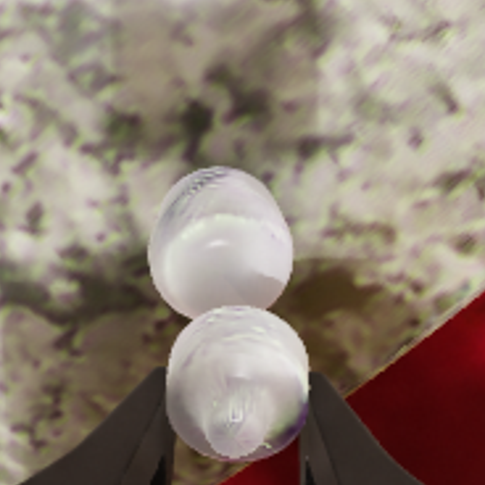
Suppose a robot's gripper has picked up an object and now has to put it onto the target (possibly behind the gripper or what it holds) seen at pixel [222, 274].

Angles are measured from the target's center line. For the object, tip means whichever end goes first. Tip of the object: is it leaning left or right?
Right.
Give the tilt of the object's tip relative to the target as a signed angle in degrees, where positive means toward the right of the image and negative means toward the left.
+5°
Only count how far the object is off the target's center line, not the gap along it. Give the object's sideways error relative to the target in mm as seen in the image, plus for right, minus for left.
+1.7 mm
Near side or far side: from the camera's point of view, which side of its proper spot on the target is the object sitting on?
Far side
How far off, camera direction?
7.2 mm too far from the camera.
